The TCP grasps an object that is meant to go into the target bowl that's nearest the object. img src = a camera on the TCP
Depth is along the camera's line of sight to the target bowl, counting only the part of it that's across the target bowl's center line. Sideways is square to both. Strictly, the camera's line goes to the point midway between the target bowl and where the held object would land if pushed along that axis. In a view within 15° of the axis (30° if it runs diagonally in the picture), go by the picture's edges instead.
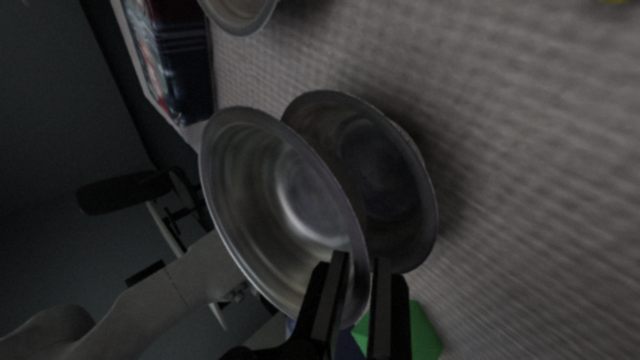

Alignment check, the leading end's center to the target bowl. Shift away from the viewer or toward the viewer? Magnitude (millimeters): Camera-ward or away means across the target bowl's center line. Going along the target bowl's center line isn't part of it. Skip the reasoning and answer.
toward, 9.3 mm
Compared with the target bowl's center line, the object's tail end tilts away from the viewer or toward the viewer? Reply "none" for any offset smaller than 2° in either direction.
toward
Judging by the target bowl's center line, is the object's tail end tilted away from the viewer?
no
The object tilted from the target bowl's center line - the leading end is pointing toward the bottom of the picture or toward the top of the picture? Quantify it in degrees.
down, 1°
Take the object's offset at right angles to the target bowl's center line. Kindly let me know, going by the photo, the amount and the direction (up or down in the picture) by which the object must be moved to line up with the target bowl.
Down, 6.0 mm
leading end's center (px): (315, 195)
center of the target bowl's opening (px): (338, 191)
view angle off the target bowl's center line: 53°
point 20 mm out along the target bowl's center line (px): (317, 205)
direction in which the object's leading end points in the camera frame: [0.63, -0.36, 0.69]
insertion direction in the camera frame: [0.70, -0.43, 0.57]
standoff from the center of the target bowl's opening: 11.2 mm
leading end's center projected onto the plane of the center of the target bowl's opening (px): (327, 188)
